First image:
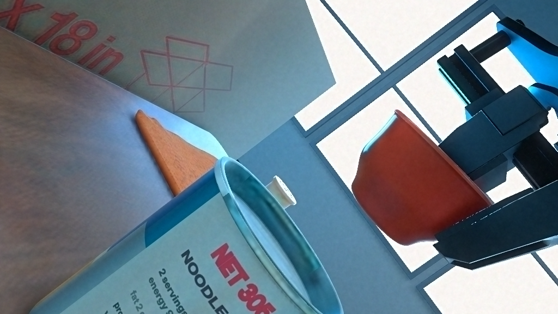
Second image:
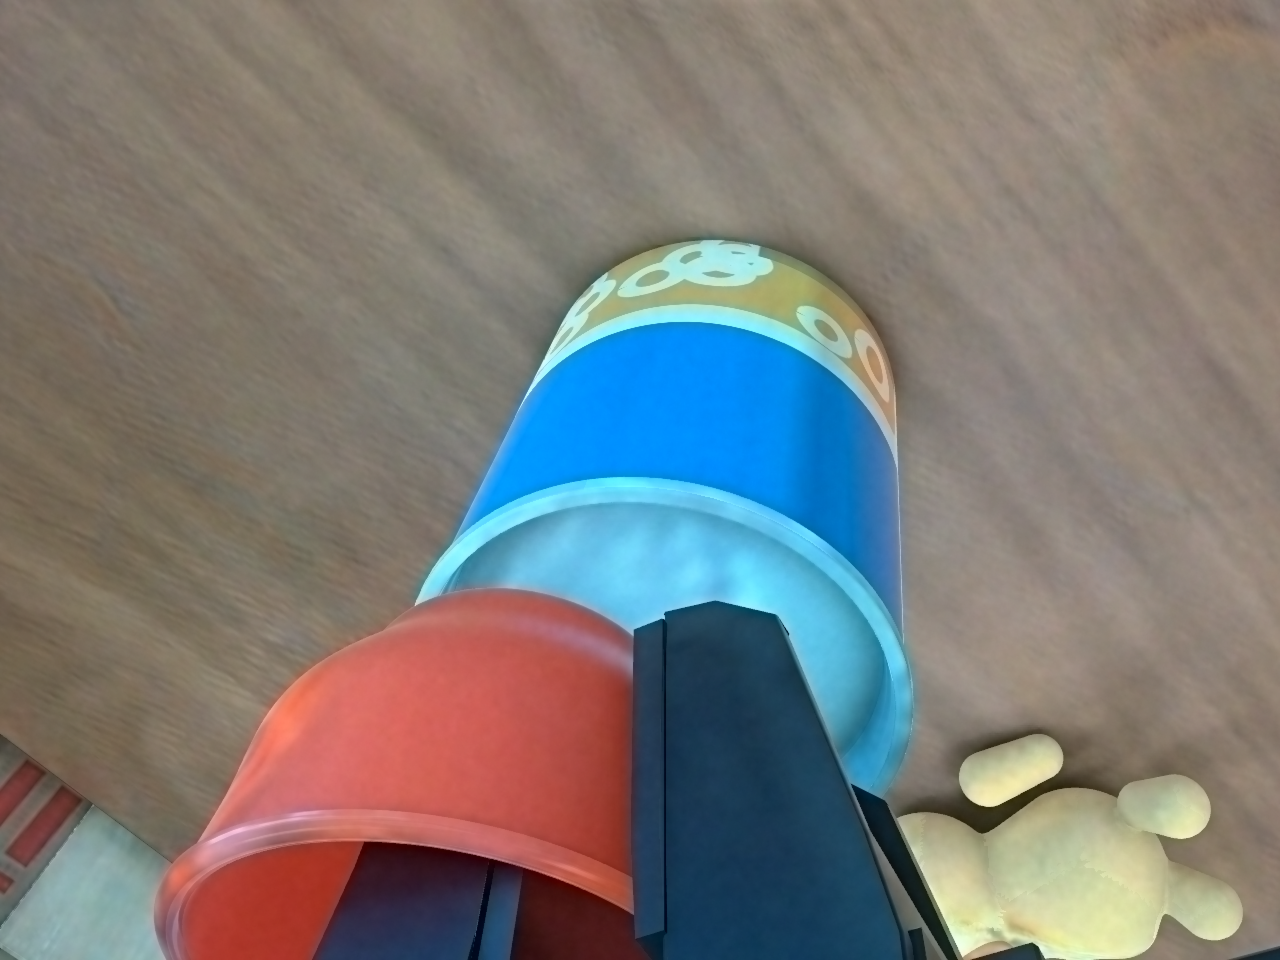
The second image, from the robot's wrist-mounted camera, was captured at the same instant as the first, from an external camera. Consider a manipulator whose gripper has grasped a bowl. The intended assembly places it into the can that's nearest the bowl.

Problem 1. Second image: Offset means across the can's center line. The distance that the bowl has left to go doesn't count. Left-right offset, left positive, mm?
13.9 mm

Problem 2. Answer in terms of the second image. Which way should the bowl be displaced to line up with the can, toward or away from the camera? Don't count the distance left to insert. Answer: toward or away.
away

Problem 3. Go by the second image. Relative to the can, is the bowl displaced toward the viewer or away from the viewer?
Toward the viewer

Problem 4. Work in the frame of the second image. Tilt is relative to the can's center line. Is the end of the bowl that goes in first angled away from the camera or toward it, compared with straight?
toward

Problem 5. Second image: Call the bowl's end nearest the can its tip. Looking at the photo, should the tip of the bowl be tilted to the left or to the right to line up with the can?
To the right.

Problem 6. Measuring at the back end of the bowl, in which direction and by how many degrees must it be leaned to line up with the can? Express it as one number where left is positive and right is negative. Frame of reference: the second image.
+4°

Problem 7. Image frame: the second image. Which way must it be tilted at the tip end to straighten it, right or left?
right
